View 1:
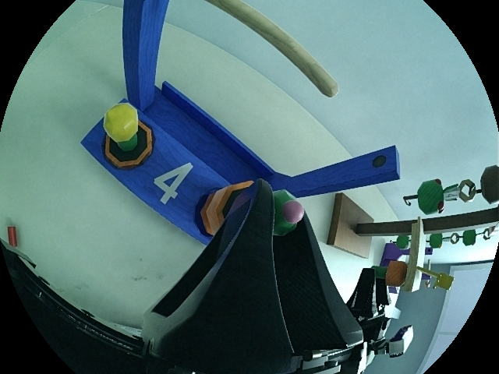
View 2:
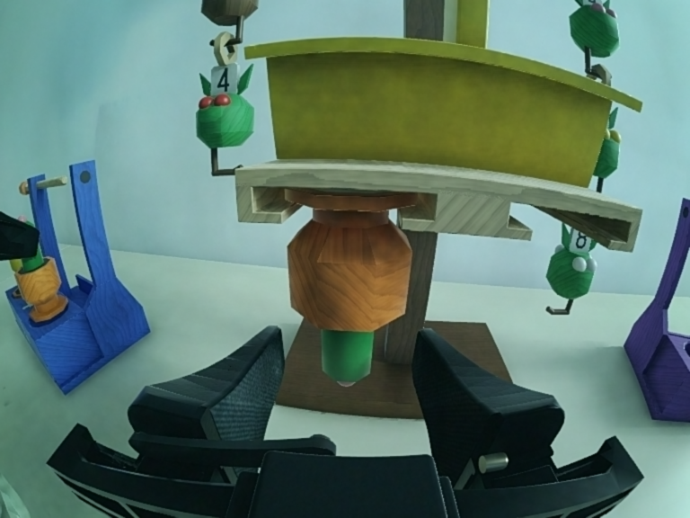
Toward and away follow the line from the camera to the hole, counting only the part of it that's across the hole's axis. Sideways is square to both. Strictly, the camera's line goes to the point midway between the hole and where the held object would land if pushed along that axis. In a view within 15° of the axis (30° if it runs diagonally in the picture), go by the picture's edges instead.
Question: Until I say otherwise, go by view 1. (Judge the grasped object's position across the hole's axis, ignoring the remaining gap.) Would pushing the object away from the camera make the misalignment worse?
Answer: Yes
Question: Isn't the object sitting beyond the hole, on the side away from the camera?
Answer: Yes
